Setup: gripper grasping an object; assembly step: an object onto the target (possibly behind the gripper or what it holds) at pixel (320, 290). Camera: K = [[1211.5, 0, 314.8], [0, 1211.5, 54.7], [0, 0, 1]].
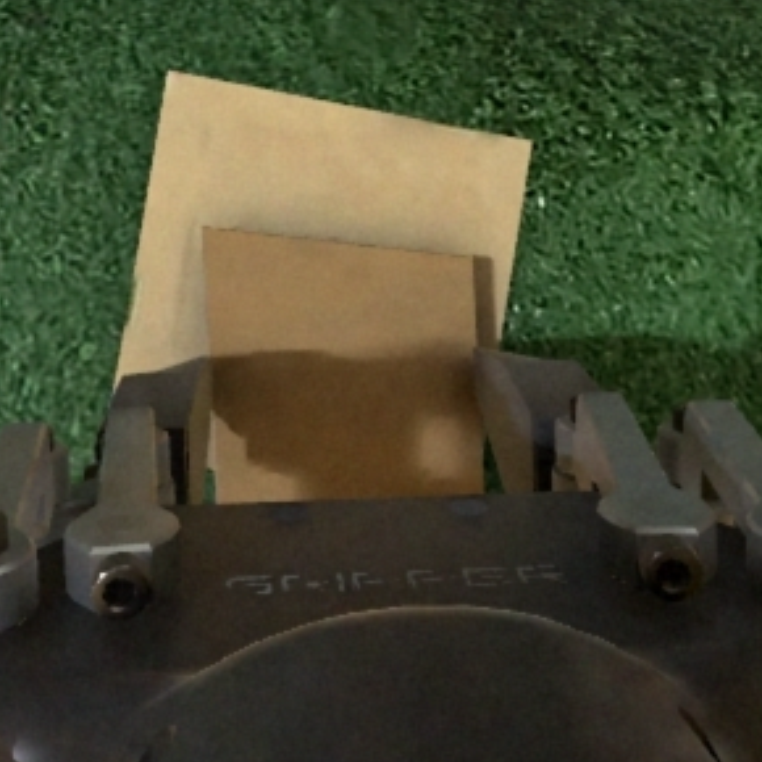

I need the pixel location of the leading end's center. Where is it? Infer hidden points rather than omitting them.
(340, 378)
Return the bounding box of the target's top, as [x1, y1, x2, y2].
[98, 70, 535, 515]
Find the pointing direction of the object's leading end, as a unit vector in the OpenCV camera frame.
[-0.02, 0.07, 1.00]
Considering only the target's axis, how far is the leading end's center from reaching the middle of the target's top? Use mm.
Hard to tell when looking along the axis: probably 0 to 21 mm. A side view would settle it.
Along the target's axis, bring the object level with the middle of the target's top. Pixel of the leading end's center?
(339, 374)
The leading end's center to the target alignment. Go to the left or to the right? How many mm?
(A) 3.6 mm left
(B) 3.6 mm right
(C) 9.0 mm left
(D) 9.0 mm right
A
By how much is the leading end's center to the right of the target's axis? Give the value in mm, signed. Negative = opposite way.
3.6
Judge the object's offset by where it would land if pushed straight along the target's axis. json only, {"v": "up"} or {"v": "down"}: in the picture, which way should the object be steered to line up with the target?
{"v": "up"}
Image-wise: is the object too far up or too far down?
Too far down
